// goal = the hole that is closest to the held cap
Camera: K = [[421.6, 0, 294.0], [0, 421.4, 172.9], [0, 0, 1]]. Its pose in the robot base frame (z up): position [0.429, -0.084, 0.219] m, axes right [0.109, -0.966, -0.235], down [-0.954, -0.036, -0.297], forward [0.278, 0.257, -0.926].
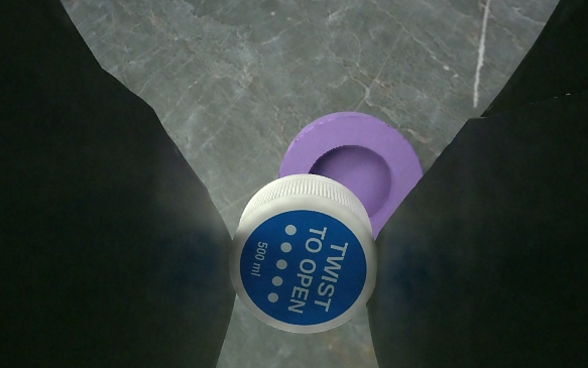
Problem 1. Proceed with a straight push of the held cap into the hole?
Not yet. Shift the held cap 15.0 mm right and 4.0 mm down in the image. Then push it straight in.
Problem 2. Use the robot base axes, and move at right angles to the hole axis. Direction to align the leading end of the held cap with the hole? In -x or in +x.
-x
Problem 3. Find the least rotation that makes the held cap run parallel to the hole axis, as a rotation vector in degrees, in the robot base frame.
[0, 2, 0]
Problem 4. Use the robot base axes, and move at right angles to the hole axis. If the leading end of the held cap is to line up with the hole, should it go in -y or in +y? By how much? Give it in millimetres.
14.5 mm -y
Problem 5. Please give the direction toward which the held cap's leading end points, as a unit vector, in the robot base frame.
[0.52, 0.21, -0.83]
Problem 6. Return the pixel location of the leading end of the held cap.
x=304, y=237
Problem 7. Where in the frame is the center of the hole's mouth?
x=350, y=189
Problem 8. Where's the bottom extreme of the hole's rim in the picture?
x=348, y=231
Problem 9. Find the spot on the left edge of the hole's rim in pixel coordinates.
x=305, y=188
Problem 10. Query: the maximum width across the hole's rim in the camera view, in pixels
90
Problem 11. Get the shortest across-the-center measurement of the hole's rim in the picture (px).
86
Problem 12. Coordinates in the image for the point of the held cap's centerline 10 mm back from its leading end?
x=303, y=257
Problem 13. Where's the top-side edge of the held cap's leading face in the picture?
x=305, y=173
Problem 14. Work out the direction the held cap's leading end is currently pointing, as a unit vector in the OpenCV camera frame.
[0.05, -0.25, 0.97]
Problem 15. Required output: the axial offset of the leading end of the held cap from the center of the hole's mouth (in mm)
58.7
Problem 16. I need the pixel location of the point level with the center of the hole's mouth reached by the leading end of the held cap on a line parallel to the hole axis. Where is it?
x=309, y=178
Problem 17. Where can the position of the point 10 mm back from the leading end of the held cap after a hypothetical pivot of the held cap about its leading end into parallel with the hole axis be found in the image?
x=303, y=255
